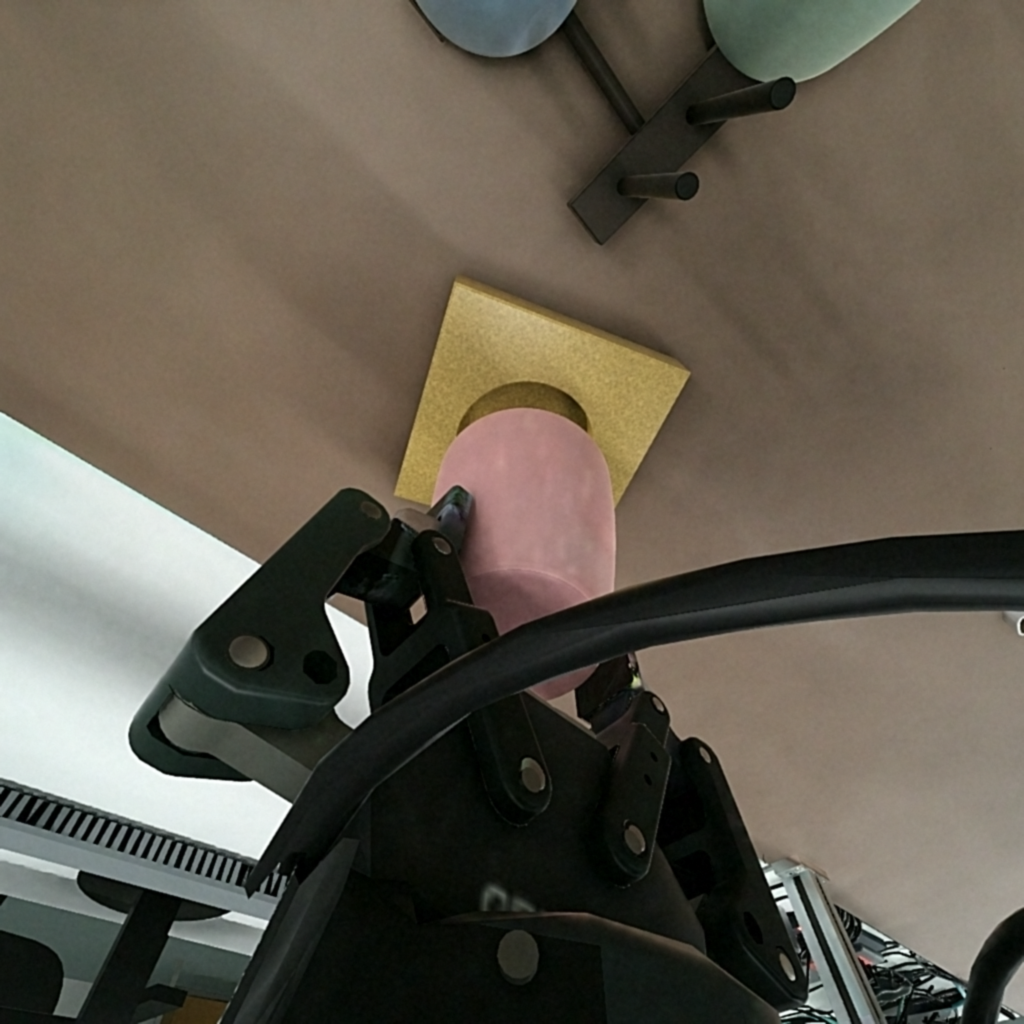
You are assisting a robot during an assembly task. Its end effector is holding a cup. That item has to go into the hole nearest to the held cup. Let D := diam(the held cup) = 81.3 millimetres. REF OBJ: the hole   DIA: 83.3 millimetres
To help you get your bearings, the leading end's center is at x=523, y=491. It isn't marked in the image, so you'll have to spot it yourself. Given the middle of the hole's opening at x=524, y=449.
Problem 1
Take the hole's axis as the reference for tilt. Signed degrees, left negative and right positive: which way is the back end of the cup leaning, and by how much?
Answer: -3.8°
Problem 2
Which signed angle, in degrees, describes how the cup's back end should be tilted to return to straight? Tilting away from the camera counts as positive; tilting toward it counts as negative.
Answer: +5.7°
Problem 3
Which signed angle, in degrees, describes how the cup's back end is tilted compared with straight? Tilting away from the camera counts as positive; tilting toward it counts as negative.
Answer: -5.7°
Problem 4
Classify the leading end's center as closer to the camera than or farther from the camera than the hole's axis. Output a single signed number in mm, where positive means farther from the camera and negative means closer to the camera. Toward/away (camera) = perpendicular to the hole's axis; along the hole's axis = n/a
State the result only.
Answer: -11.2
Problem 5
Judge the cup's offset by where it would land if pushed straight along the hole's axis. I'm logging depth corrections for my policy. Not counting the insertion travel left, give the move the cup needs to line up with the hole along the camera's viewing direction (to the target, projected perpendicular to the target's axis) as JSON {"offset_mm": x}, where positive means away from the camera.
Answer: {"offset_mm": 11.2}
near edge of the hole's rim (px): x=516, y=381
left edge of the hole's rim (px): x=455, y=458
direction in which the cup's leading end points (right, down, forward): [0.04, -0.46, 0.89]
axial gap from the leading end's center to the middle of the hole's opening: 67.6 mm
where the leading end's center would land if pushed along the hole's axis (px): x=517, y=432
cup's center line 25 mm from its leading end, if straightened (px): x=526, y=520
